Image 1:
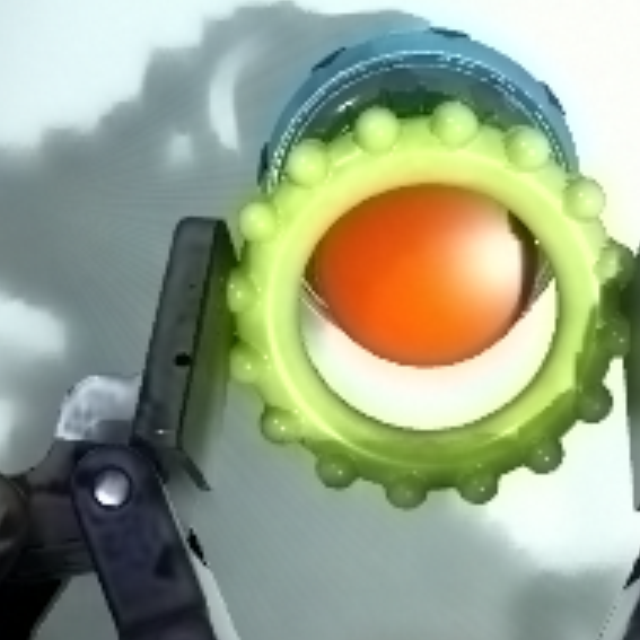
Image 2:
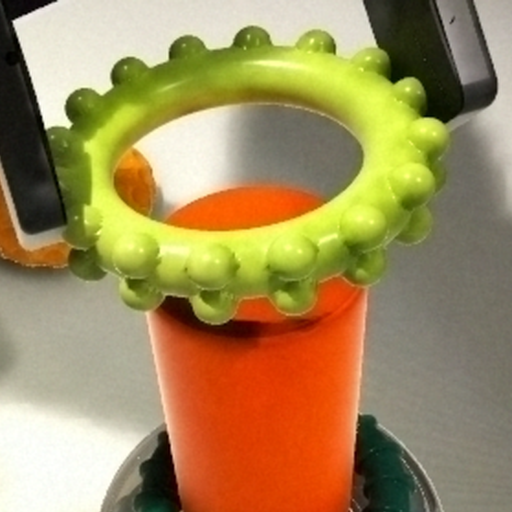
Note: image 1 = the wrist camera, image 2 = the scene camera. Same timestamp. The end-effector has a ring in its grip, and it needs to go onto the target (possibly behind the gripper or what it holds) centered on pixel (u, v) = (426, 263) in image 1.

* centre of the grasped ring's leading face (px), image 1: (427, 300)
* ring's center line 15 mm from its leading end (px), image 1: (429, 325)
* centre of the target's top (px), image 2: (252, 249)
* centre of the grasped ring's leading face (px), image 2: (238, 196)
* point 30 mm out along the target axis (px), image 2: (244, 105)
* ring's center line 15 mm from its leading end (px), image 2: (232, 122)
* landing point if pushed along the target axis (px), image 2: (240, 233)
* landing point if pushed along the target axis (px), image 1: (427, 290)
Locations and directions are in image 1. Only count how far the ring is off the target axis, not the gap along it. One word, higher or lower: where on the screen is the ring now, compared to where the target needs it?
lower
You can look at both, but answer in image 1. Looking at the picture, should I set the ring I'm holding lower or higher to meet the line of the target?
higher
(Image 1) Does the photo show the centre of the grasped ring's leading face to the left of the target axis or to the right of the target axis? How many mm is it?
0.0 mm
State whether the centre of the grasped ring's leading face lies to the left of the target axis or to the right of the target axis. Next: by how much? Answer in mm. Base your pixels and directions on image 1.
0.0 mm
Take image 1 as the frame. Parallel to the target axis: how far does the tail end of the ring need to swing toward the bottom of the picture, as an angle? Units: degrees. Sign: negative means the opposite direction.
-2
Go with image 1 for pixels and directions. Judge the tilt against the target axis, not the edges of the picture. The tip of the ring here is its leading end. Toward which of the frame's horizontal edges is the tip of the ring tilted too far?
Toward the top edge
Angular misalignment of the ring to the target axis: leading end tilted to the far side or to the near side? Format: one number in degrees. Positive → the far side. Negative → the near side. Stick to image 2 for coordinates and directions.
-2
